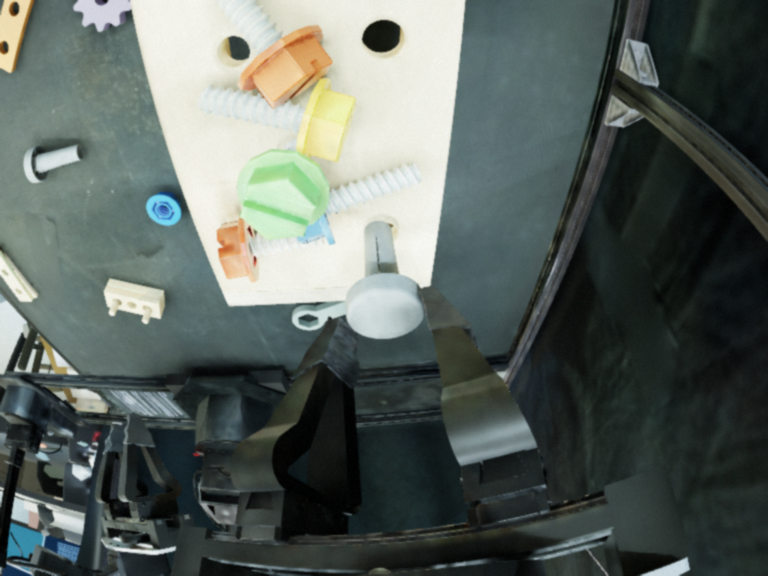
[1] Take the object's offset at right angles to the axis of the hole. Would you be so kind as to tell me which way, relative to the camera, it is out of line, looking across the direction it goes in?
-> Toward the camera

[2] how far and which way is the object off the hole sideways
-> 3 mm left
